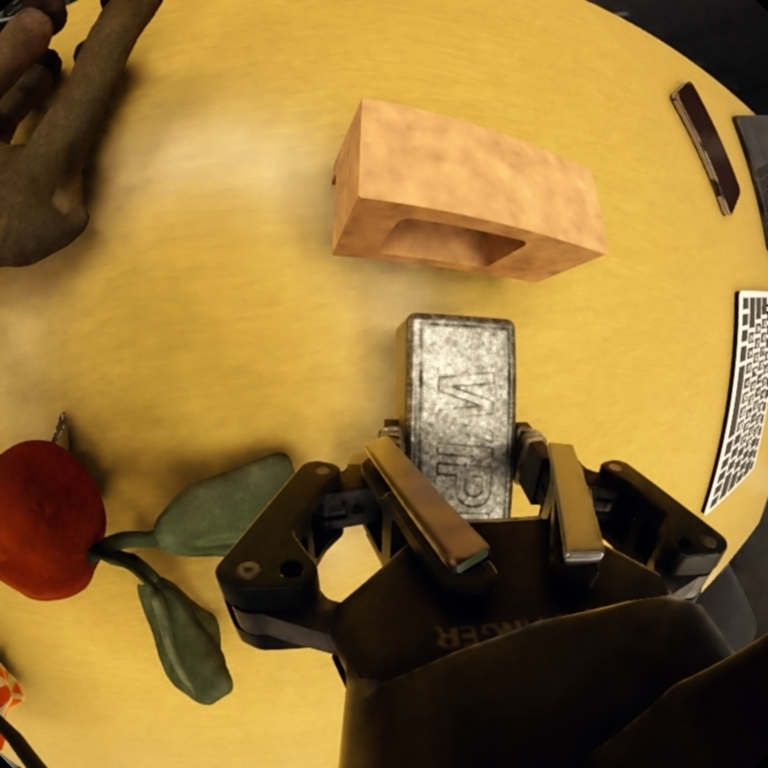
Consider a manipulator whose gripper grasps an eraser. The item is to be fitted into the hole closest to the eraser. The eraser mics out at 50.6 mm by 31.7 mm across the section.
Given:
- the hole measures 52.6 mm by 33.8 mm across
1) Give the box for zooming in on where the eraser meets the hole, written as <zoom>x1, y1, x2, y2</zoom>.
<zoom>230, 70, 700, 540</zoom>
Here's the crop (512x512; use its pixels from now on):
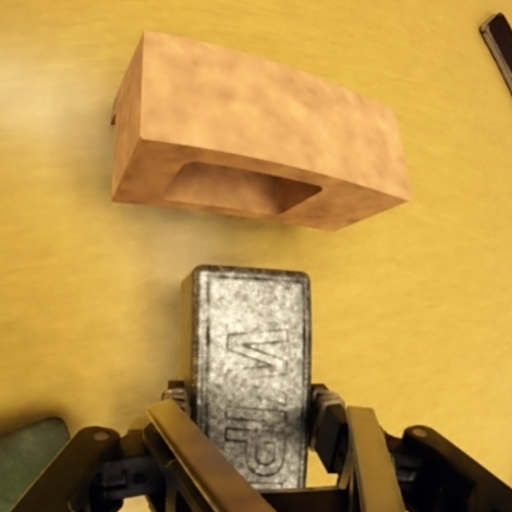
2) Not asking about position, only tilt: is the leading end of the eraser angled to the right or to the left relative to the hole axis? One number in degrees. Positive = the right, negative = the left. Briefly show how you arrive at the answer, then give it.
Leading end at (243, 273)
50 mm back along its center line: (243, 391)
If it were straight, that would be at (245, 391)
The difference has a component of 1.3 px to the left
At about 2.38 px/mm, that's 1.3 / 2.38 = 0.5 mm
Its back end leans asin(0.5 / 50) = 1° that way, so its leading end points to the right
Answer: 1
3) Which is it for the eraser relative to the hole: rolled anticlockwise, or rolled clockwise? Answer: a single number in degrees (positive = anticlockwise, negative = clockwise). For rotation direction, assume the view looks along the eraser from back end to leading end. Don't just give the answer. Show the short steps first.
Across its leading end, its midline runs from (188, 269) to (294, 276)
Matched to the hole, that would run from (190, 268) to (290, 278)
So it's rolled about 8° anticlockwise
Answer: 8
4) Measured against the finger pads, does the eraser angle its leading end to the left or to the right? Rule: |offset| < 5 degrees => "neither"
neither
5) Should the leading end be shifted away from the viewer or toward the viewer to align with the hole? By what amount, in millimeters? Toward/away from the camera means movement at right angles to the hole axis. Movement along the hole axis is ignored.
32.7 mm toward
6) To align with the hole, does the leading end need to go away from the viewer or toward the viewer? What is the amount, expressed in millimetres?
32.7 mm toward
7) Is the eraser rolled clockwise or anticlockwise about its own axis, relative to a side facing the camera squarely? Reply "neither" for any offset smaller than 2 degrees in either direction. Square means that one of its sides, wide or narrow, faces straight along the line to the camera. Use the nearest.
Clockwise
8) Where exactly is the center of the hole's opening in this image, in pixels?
(240, 191)
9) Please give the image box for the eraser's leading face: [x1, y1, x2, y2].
[181, 261, 310, 282]
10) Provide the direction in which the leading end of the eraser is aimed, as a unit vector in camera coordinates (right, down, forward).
[0.01, -1.00, 0.04]
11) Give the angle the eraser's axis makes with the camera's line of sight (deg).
78
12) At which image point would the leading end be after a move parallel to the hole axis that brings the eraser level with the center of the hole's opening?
(241, 220)
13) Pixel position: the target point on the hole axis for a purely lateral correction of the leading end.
(243, 254)
